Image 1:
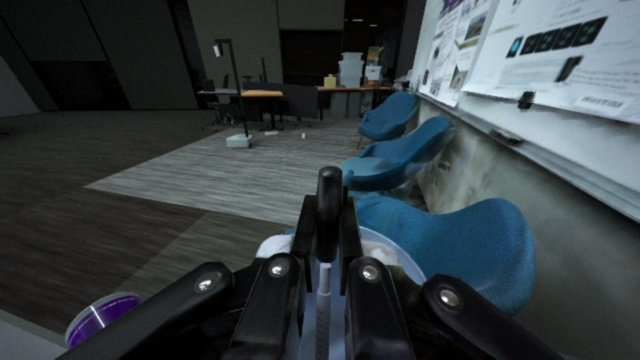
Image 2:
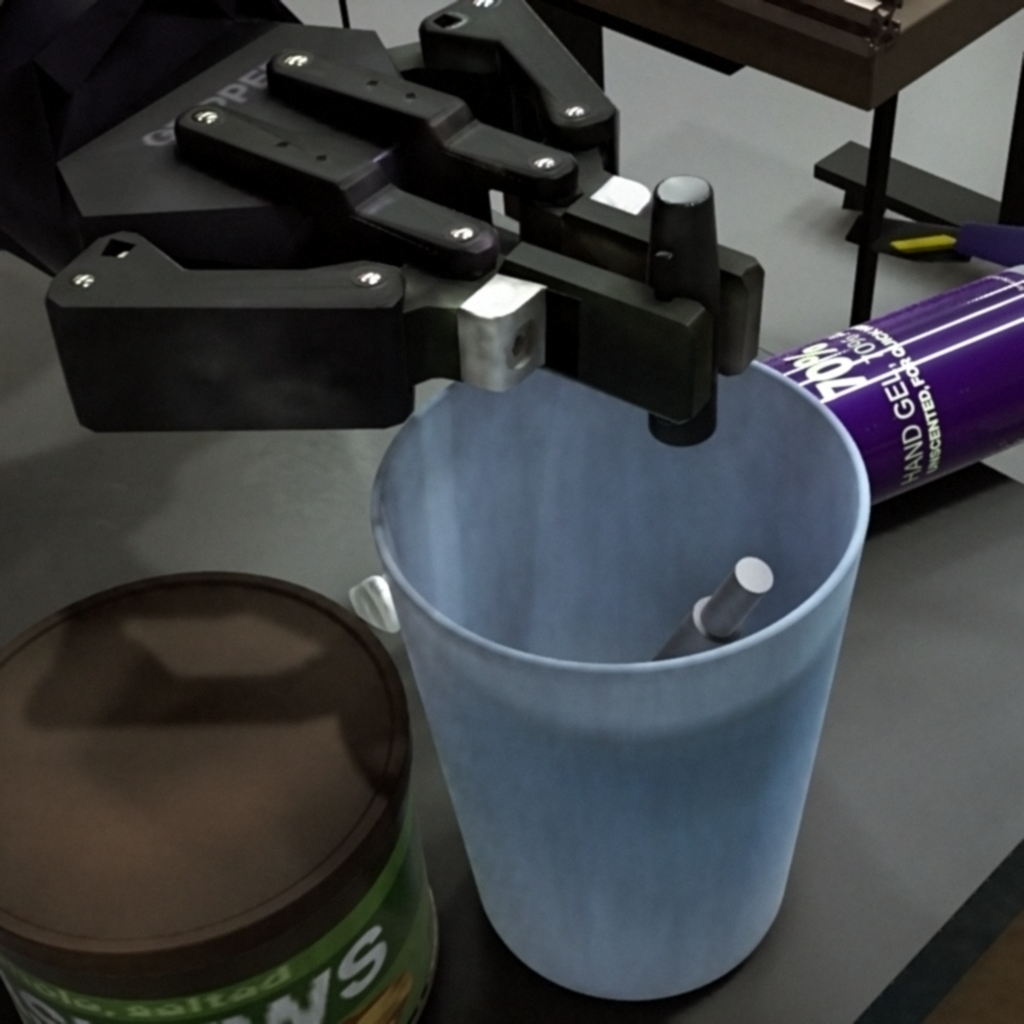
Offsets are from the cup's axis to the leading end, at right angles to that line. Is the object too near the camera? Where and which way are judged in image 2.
No

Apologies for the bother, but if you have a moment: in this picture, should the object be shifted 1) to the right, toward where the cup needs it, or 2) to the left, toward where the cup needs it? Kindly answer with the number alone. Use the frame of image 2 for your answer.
2
